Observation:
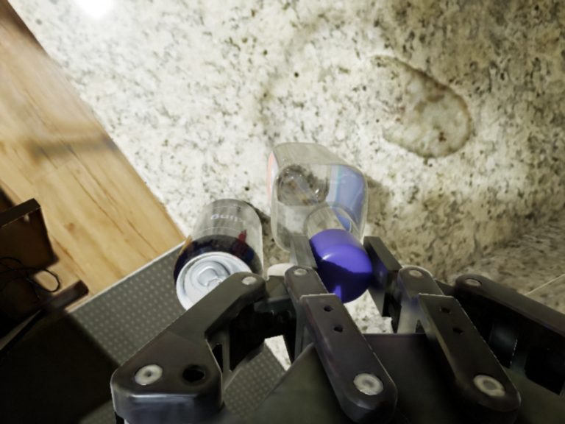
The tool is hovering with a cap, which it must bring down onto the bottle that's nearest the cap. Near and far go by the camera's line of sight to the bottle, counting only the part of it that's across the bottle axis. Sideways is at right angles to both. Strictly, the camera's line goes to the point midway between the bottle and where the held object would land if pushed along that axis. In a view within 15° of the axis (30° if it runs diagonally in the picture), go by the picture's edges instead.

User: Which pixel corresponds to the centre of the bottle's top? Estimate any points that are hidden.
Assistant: (335, 238)
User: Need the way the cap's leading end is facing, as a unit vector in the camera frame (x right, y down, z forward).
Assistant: [-0.07, -0.36, 0.93]
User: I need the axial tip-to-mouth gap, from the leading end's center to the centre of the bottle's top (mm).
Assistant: 12 mm
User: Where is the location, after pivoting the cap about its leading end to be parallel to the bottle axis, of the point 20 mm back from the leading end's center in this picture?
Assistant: (341, 276)
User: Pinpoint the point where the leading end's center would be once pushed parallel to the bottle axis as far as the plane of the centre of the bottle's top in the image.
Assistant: (327, 247)
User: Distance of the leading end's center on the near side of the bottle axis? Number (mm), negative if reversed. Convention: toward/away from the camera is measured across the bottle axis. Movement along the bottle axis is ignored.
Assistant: -3
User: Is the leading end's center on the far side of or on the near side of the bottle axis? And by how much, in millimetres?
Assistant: far side, 3 mm
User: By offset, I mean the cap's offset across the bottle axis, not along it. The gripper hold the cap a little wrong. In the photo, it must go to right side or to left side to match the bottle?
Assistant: Right side
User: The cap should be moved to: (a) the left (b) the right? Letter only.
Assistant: b
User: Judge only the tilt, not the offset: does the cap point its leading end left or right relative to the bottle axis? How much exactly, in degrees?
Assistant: right, 1.9°
